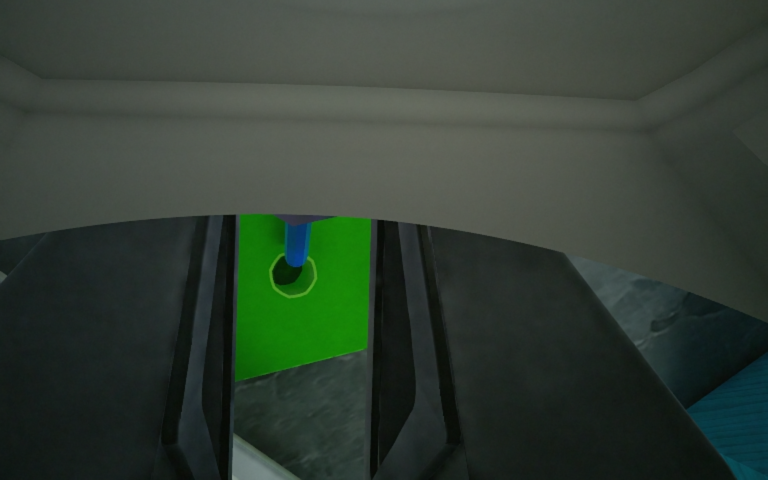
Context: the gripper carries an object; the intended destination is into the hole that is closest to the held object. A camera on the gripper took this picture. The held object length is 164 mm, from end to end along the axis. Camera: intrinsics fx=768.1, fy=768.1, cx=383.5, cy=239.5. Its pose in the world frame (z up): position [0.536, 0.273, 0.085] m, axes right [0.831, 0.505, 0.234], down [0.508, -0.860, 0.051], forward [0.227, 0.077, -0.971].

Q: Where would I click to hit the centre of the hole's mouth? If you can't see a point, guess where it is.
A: (293, 274)
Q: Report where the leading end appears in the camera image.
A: (295, 259)
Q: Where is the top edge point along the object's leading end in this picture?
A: (295, 249)
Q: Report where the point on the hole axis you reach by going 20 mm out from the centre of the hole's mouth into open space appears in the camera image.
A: (304, 283)
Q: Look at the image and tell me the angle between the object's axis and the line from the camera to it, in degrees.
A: 18°
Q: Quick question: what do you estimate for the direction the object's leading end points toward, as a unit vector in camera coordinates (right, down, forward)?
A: [-0.13, 0.33, 0.94]
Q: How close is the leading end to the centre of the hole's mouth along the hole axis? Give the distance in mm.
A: Hard to tell when looking along the axis: about 0 to 17 mm. A side view would settle it.
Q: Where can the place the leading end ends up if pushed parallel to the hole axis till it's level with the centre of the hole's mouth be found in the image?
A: (293, 257)
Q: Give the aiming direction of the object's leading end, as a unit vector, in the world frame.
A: [0.27, -0.27, -0.92]
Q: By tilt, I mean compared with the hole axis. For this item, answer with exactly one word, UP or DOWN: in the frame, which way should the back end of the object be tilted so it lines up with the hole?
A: DOWN
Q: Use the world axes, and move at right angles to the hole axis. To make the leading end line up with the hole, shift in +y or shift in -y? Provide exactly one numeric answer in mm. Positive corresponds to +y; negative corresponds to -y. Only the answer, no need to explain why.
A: -3
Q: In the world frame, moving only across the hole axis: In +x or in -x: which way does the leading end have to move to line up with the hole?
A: +x
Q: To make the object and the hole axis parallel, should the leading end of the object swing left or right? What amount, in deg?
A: Left, 5°
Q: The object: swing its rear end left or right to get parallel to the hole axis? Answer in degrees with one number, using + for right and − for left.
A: 5
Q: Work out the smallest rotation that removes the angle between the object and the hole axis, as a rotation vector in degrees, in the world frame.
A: [16, 16, 0]
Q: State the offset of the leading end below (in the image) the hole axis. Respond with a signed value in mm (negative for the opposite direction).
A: -4
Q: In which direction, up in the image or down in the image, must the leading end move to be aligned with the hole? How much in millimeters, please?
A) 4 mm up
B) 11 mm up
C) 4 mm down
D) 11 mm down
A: C
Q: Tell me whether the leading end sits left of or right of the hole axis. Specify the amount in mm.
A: 0 mm
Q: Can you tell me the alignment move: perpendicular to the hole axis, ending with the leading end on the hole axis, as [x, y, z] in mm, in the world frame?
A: [1.9, -3.3, 0.0]
